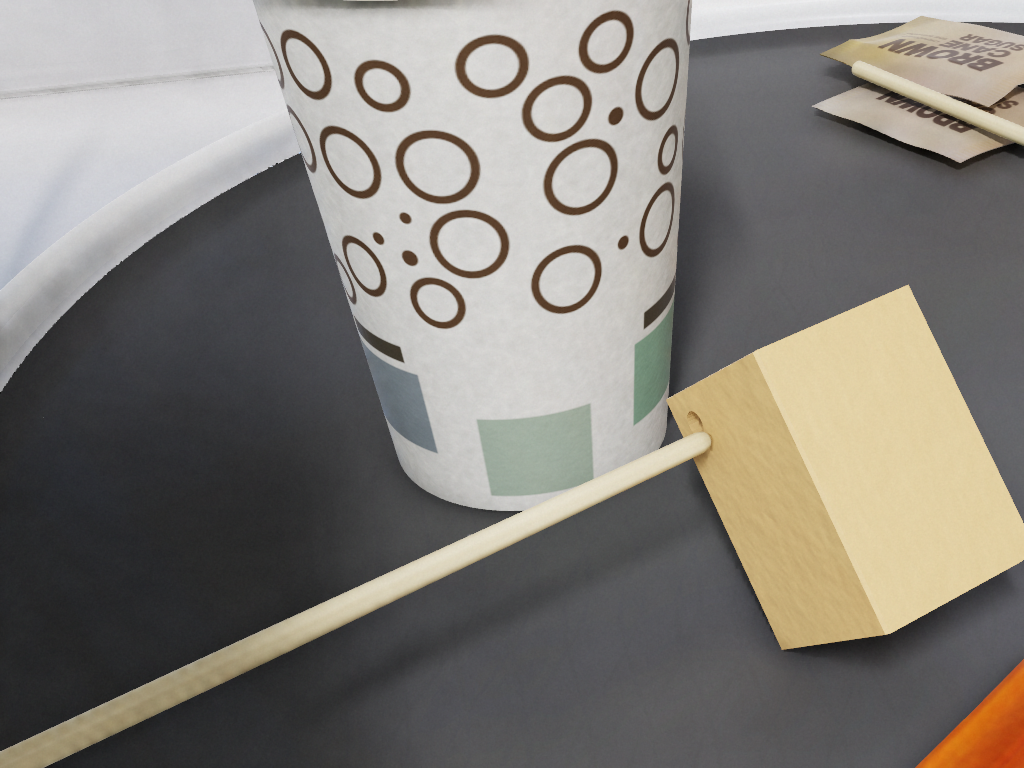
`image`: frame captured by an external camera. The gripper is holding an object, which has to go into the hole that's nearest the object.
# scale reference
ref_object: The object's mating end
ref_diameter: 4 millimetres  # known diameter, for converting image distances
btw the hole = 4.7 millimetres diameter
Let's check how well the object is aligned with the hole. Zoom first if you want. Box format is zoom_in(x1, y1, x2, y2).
zoom_in(590, 370, 760, 540)
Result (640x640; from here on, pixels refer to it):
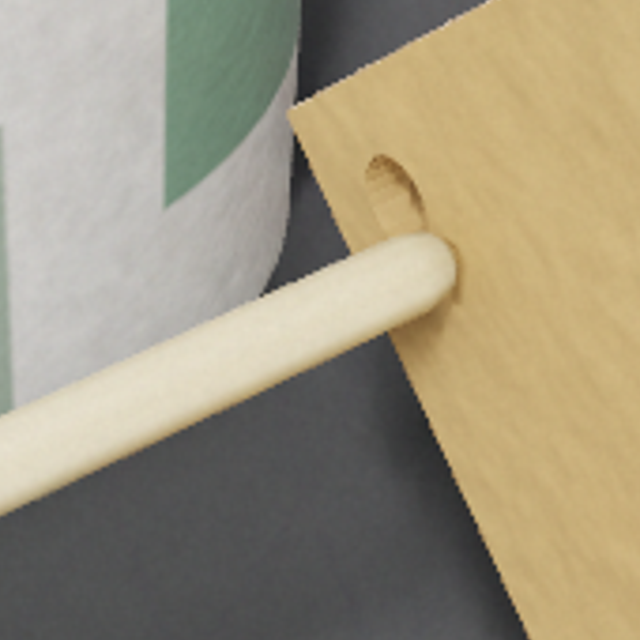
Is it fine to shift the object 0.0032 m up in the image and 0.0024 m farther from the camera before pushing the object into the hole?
Yes. It's already straight, so go ahead.
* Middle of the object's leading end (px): x=444, y=258
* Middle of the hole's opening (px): x=396, y=203
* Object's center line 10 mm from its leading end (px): x=263, y=343
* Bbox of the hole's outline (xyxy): [366, 155, 428, 250]
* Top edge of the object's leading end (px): x=427, y=223
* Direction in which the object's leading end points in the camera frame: [0.86, -0.37, 0.36]
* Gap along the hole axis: 0.0003 m
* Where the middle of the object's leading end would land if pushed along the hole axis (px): x=449, y=256
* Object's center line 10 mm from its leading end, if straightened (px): x=265, y=339
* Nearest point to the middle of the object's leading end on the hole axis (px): x=391, y=205
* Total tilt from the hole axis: 2°
